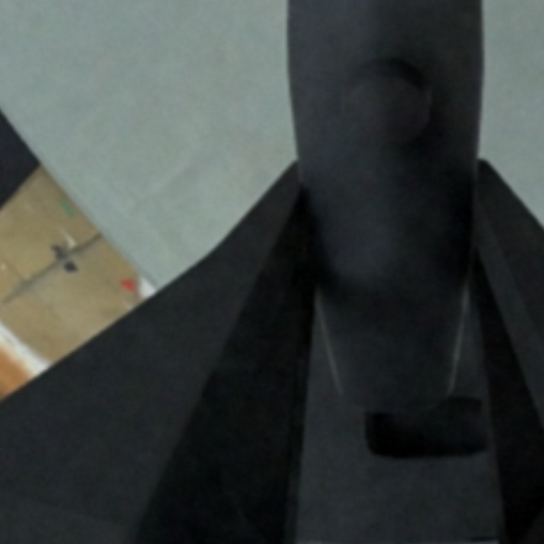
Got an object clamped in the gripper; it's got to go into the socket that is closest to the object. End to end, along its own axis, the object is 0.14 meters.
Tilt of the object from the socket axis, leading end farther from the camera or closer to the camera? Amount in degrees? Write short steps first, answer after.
Leading end at (395,394)
50 mm back along its center line: (391,253)
If it were straight, that would be at (391,213)
The difference has a component of 33.4 px closer to the camera
At about 2.86 px/mm, that's 33.4 / 2.86 = 11.7 mm
Its rear end leans asin(11.7 / 50) = 14° that way, so its leading end points farther from the camera
Answer: Farther, 14°

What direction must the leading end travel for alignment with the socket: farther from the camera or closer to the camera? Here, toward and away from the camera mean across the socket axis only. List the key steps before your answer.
Leading end at (395,394), socket at (429,426)
Gap along the axis ≈ 8.0 mm
Pushed straight in, it lands at (395,416)
Its miss has a component of 9.9 px farther from the camera
Scale that way ≈ 3.02 px/mm
Offset = 9.9 / 3.02 = 3.3 mm
Answer: Closer
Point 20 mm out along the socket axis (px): (430,368)
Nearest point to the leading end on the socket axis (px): (429,404)
